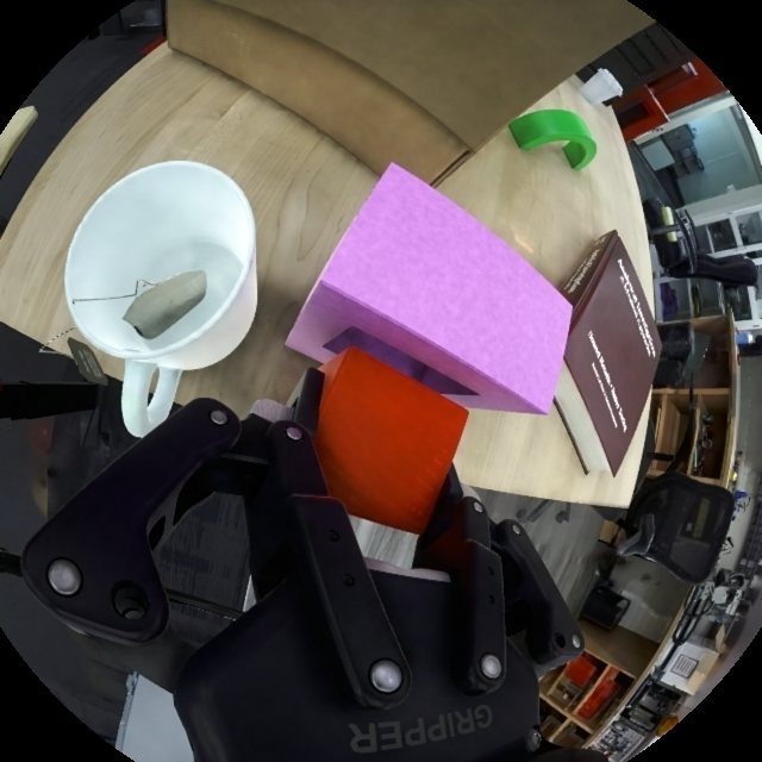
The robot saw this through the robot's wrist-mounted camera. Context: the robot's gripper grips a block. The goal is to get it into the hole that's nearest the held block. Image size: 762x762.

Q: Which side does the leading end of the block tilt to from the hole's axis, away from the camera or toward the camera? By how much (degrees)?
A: Away, 7 deg
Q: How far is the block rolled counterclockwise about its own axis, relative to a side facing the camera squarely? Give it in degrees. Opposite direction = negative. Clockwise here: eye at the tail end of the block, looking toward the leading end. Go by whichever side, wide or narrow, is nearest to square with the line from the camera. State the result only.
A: -21
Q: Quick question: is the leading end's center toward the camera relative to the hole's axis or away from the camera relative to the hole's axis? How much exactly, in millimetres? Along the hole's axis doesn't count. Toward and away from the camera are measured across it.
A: Hard to tell from this view: somewhere between 3 mm toward and 7 mm away. I'd look again from closer, or from another side.
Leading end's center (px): (386,385)
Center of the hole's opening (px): (392,367)
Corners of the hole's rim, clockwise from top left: (320,346), (353,325), (482,395), (414,392)
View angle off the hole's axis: 78 deg
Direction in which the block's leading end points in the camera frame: [0.37, -0.89, 0.27]
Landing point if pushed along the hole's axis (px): (393,369)
